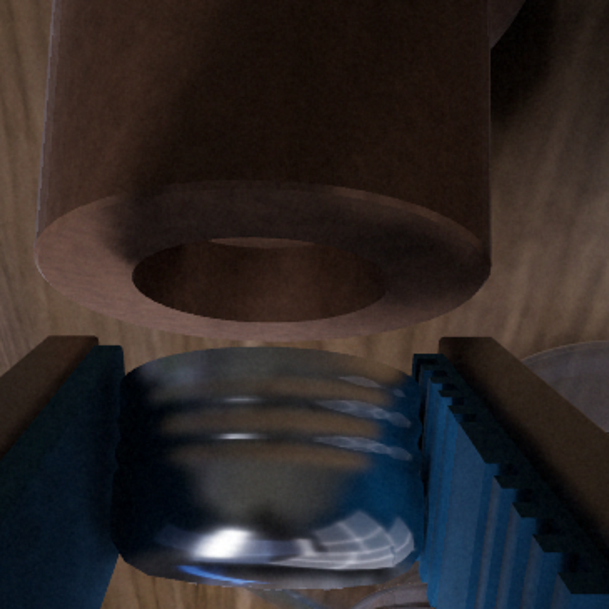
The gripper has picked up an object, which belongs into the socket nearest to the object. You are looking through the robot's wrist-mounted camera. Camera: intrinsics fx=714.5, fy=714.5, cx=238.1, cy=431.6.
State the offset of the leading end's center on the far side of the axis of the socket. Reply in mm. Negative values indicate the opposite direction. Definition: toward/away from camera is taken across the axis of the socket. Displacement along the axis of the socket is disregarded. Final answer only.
-16.1
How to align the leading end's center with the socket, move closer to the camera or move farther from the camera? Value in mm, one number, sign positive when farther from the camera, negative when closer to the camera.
16.1
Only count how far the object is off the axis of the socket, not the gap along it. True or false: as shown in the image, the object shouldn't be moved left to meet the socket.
False
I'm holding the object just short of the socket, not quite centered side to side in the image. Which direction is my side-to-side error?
Rightward.
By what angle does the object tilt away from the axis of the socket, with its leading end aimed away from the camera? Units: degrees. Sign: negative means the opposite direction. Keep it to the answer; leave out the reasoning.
6
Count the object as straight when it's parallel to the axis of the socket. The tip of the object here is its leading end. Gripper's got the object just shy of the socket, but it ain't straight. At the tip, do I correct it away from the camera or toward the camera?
Toward
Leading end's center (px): (269, 398)
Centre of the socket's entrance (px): (259, 287)
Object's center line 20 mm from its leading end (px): (264, 577)
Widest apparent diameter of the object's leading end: 302 px
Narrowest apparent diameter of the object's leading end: 86 px
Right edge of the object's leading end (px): (418, 402)
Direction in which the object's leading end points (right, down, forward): [0.04, -0.97, 0.23]
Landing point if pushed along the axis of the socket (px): (274, 243)
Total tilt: 6 deg
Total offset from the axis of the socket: 16.2 mm
